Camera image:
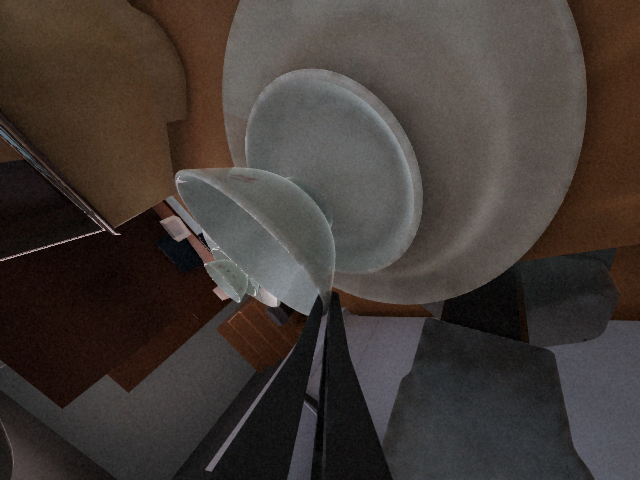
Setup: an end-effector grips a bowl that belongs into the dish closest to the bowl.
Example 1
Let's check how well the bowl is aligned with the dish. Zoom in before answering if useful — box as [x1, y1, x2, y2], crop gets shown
[150, 0, 500, 350]
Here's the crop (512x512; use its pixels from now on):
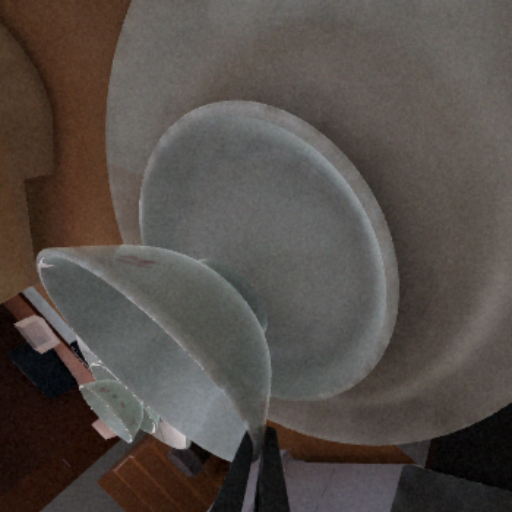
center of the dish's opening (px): (238, 294)
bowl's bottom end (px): (227, 302)
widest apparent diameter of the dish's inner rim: 303 px
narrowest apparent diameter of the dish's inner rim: 219 px
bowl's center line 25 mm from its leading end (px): (196, 330)
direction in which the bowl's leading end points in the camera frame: [0.58, -0.65, 0.50]
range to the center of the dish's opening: 14.8 cm
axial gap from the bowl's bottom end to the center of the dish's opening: 4.7 mm
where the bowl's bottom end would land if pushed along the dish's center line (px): (233, 298)
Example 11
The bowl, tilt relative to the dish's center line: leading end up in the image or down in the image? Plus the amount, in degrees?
4.5° up
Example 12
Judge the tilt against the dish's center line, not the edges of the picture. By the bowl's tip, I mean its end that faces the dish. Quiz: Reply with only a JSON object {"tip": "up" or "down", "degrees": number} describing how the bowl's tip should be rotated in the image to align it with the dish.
{"tip": "down", "degrees": 4.5}
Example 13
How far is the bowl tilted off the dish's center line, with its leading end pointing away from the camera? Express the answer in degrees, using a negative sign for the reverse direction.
-5.8
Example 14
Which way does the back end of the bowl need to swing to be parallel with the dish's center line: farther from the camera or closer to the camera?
closer
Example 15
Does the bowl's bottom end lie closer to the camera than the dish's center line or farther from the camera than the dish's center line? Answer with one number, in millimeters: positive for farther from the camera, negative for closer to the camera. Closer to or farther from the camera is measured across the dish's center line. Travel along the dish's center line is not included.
+5.9
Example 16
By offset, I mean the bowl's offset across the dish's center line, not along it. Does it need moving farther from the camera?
No.
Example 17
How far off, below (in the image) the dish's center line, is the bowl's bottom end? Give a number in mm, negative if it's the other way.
0.0
